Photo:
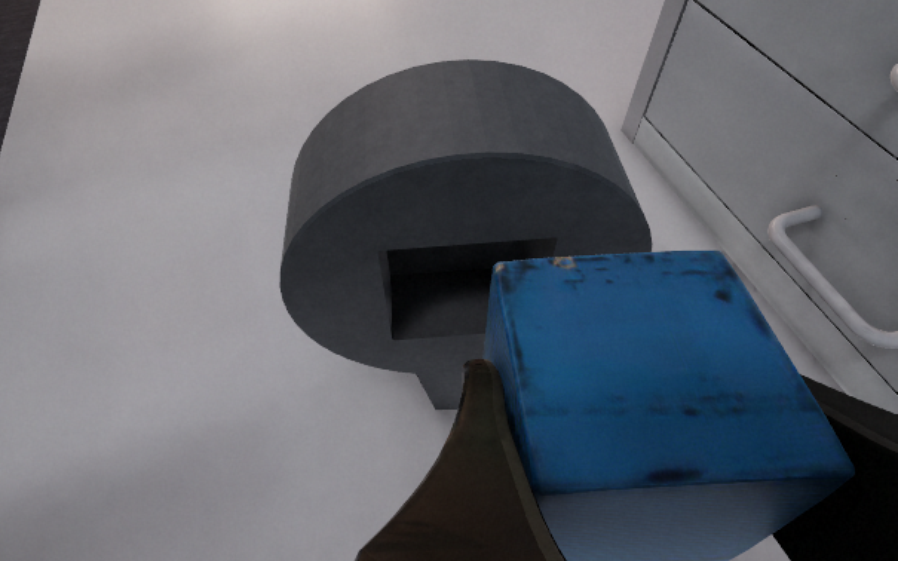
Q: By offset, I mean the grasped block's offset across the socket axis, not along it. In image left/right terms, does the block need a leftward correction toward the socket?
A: Yes
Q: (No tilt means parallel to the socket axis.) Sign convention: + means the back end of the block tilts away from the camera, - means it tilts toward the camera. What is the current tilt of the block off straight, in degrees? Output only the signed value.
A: -6
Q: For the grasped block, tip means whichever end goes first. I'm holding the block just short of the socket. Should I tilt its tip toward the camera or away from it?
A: Toward the camera.
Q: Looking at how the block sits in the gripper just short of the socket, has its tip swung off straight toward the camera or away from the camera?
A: Its tip has swung 6° away from the camera.
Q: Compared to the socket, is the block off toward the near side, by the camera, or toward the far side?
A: Toward the near side, 21 mm.
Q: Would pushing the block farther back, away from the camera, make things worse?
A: No
